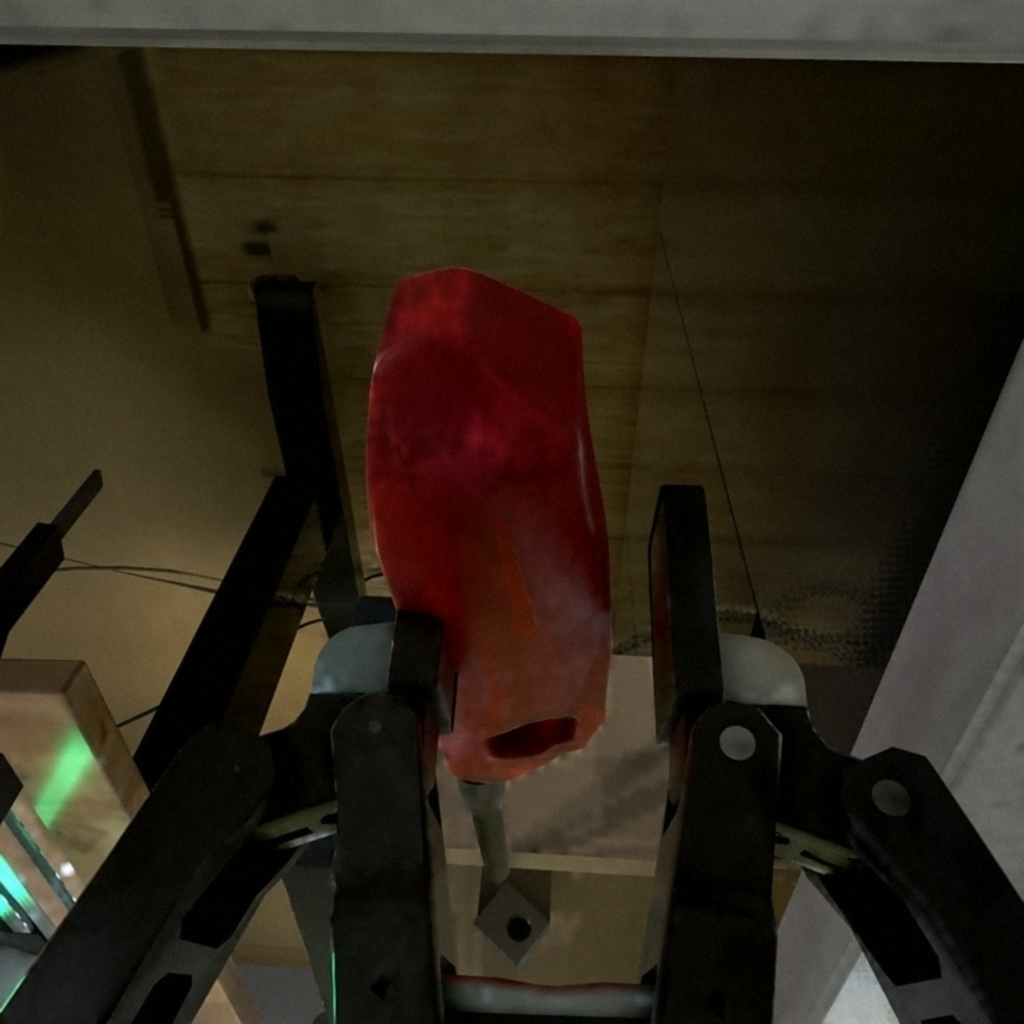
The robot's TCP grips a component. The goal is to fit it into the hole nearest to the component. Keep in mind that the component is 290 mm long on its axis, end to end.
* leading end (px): (497, 869)
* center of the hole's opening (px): (518, 927)
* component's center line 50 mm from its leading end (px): (493, 838)
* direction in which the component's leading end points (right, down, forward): [0.02, 0.58, 0.82]
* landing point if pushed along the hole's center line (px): (509, 928)

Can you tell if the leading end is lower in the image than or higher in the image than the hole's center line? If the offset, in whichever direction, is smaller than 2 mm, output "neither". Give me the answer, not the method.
neither

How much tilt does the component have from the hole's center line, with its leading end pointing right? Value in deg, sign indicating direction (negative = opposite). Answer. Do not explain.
-1

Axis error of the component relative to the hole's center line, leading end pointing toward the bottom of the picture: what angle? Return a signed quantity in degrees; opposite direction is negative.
0
